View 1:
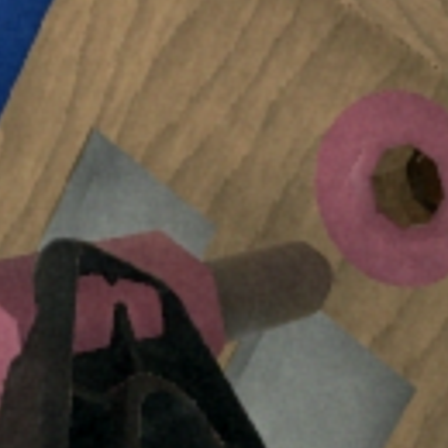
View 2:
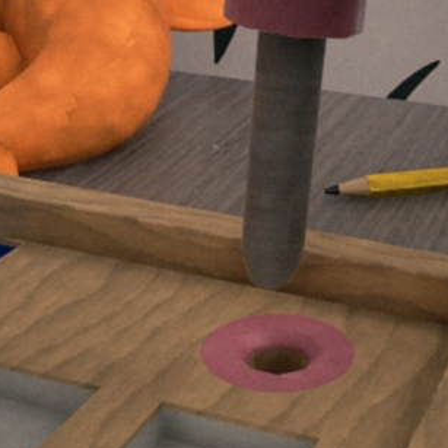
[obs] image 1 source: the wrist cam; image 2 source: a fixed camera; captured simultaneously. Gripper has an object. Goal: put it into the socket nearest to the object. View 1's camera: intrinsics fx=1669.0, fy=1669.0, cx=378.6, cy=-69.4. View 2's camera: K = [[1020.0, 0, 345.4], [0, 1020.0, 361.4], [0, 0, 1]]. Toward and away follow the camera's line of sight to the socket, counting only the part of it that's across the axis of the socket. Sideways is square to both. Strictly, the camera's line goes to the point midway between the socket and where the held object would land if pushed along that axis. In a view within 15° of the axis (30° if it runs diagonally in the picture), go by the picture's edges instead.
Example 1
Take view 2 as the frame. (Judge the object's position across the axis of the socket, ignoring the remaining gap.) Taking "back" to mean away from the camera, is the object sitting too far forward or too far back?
too far forward
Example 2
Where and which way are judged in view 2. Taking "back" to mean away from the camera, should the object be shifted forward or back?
back
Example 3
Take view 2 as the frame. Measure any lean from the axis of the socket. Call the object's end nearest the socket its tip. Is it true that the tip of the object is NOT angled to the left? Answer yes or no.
no
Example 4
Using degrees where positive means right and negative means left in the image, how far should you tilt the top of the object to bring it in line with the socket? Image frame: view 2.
-4°
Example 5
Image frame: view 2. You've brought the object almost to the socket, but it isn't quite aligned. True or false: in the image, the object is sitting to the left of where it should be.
True
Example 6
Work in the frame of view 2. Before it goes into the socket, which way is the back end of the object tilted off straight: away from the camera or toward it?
The back end is tilted 5° away from the camera.
